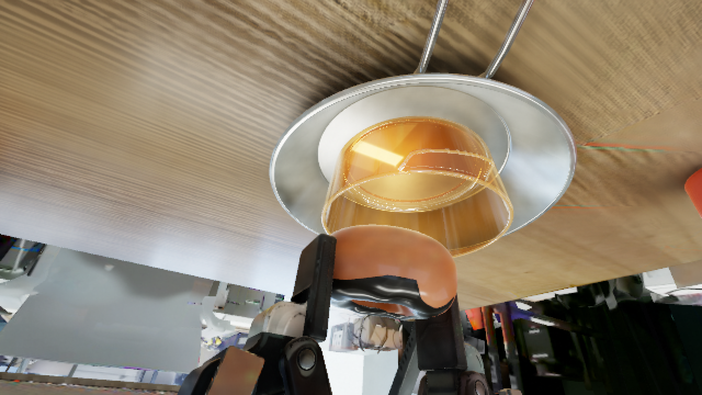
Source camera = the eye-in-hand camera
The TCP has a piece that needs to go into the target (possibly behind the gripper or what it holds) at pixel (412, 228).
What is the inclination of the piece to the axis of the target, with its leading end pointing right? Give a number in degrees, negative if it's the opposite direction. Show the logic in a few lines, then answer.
Leading end at (384, 242)
20 mm back along its center line: (380, 288)
If it were straight, that would be at (384, 287)
The difference has a component of 3.5 px left
At about 2.46 px/mm, that's 3.5 / 2.46 = 1.4 mm
Its rear end leans asin(1.4 / 20) = 4° that way, so its leading end points right
So: 4
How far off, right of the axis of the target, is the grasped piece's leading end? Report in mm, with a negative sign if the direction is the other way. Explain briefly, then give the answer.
Leading end at (384, 242), target at (412, 228)
Gap along the axis ≈ 10.0 mm
Pushed straight in, it lands at (384, 222)
Its miss has a component of 27.3 px left
Scale that way ≈ 2.18 px/mm
Offset = 27.3 / 2.18 = 12.5 mm
So: -12.5
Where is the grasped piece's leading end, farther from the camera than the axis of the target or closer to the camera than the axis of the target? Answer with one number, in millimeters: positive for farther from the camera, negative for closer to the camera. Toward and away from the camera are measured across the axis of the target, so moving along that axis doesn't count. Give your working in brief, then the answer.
Leading end at (384, 242), target at (412, 228)
Gap along the axis ≈ 10.0 mm
Pushed straight in, it lands at (384, 222)
Its miss has a component of 5.6 px closer to the camera
Scale that way ≈ 1.03 px/mm
Offset = 5.6 / 1.03 = 5.4 mm
So: -5.4
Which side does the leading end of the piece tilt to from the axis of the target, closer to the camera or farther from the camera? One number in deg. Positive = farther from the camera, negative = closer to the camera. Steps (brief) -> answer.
If it were straight, the piece would be seen about 65° from end-on
It's seen about 72° from end-on
Its rear end leans 72 - 65 = 7° farther from the camera, so its leading end points closer to the camera
So: -7
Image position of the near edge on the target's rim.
(415, 173)
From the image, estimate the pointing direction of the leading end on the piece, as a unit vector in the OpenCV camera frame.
[0.12, -0.89, 0.44]
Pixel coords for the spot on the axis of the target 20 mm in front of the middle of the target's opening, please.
(414, 269)
